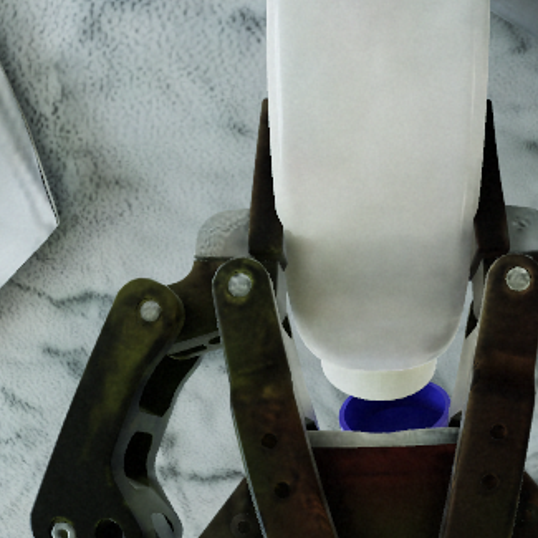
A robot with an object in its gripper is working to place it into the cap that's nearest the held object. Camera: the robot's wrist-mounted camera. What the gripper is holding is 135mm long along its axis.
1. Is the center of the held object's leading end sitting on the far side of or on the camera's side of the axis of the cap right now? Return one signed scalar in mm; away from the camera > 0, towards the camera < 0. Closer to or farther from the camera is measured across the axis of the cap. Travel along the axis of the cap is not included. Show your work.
Leading end at (378, 359), cap at (394, 409)
Gap along the axis ≈ 31.0 mm
Pushed straight in, it lands at (395, 437)
Its miss has a component of 28.0 px towards the camera
Scale that way ≈ 1.74 px/mm
Offset = 28.0 / 1.74 = 16.1 mm
Final answer: -16.1
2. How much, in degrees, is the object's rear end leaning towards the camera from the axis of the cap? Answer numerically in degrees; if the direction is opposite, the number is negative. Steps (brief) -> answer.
If it were straight, the object would be seen about 59° from end-on
It's seen about 47° from end-on
Its rear end leans 59 - 47 = 12° towards the camera, so its leading end points away from the camera
Final answer: 12
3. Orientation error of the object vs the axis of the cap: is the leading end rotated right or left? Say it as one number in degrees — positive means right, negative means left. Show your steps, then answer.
Leading end at (378, 359)
50 mm back along its center line: (377, 218)
If it were straight, that would be at (348, 204)
The difference has a component of 25.6 px right
At about 3.75 px/mm, that's 25.6 / 3.75 = 6.8 mm
Its rear end leans asin(6.8 / 50) = 8° that way, so its leading end points left
Final answer: -8
